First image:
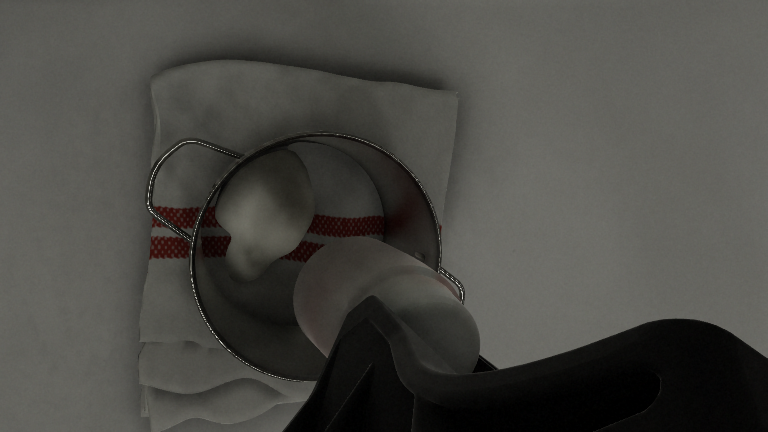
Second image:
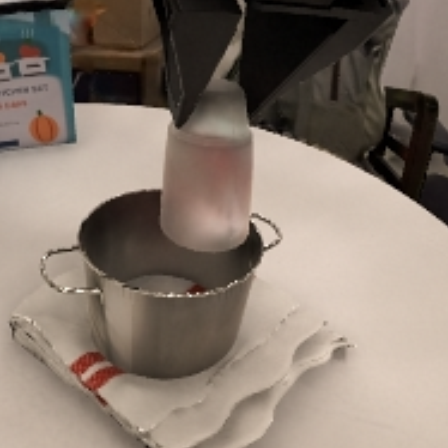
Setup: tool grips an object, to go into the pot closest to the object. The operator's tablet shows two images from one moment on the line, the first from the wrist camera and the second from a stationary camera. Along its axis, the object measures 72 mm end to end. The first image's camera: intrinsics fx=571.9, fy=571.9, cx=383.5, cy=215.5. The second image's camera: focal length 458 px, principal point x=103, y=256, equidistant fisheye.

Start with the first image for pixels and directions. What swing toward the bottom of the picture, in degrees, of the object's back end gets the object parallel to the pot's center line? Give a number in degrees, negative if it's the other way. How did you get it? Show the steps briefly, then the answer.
Leading end at x=354, y=295
10 mm back along its center line: x=360, y=303
If it were straight, that would be at x=361, y=302
The difference has a component of 0.9 px toward the bottom of the picture
At about 2.75 px/mm, that's 0.9 / 2.75 = 0.3 mm
Its back end leans asin(0.3 / 10) = 2° that way, so its leading end points toward the top of the picture
So: -2

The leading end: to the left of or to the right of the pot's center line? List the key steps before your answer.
Leading end at x=354, y=295, pot at x=322, y=260
Gap along the axis ≈ 5.8 mm
Pushed straight in, it lands at x=350, y=291
Its miss has a component of 27.1 px to the right
Scale that way ≈ 2.61 px/mm
Offset = 27.1 / 2.61 = 10.4 mm
So: Right

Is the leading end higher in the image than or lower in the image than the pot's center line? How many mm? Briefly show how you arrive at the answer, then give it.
Leading end at x=354, y=295, pot at x=322, y=260
Gap along the axis ≈ 5.8 mm
Pushed straight in, it lands at x=350, y=291
Its miss has a component of 33.6 px toward the bottom of the picture
Scale that way ≈ 2.61 px/mm
Offset = 33.6 / 2.61 = 12.9 mm
So: Lower, 12.9 mm

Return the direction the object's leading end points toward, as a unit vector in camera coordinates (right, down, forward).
[-0.28, -0.15, 0.95]

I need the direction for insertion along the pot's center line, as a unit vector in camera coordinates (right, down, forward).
[-0.30, -0.12, 0.95]

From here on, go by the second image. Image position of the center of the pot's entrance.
x=171, y=234

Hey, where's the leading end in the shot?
x=204, y=225

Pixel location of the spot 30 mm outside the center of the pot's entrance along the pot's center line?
x=174, y=181

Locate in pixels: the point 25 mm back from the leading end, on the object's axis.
x=210, y=182

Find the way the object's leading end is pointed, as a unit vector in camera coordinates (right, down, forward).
[0.02, 0.78, 0.62]

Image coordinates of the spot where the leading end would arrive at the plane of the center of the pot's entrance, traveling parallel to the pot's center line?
x=203, y=235
